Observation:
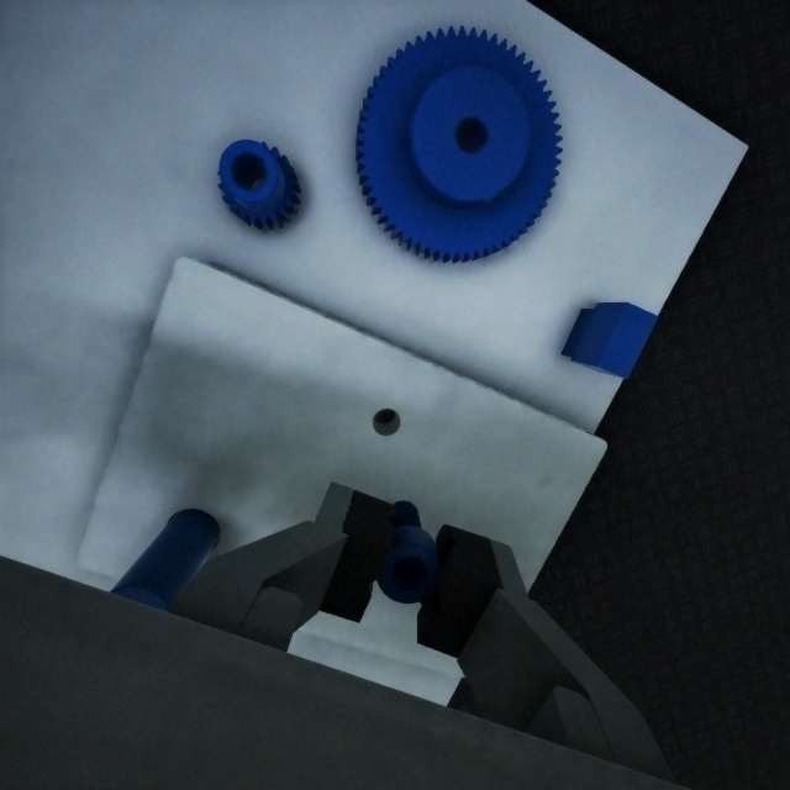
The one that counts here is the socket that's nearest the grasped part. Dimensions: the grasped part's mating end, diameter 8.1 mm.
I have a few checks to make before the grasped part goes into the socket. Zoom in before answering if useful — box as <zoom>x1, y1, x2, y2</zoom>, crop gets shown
<zoom>270, 370, 570, 670</zoom>
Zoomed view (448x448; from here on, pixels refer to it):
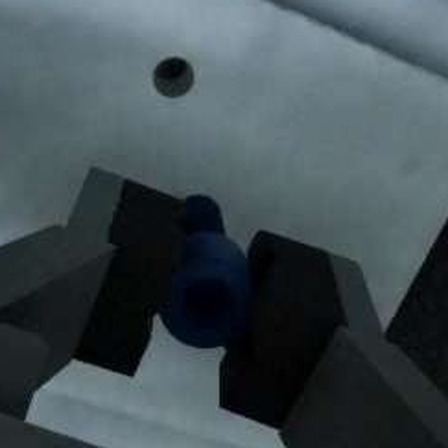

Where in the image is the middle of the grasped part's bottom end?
[197, 215]

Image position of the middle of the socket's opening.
[173, 77]

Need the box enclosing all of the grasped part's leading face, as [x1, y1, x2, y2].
[174, 193, 220, 238]

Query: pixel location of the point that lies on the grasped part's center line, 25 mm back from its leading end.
[205, 292]

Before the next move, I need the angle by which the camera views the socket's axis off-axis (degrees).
17°

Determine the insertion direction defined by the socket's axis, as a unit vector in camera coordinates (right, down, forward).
[-0.11, -0.21, 0.97]

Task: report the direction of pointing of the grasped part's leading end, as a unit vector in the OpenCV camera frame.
[-0.02, -0.11, 0.99]

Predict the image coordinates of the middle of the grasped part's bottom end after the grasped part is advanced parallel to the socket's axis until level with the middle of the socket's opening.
[180, 147]

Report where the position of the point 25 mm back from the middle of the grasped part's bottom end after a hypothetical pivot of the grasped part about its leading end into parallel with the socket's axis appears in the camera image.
[220, 308]

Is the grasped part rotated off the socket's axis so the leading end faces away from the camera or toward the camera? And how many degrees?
Away, 7°

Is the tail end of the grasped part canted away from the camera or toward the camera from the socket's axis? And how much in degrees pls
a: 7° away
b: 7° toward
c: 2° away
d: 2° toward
b

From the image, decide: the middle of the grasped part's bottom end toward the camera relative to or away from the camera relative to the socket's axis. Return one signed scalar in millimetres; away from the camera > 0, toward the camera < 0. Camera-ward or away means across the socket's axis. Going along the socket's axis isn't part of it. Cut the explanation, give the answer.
16.1

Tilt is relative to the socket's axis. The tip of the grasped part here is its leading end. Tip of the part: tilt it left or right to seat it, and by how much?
Left by 3°
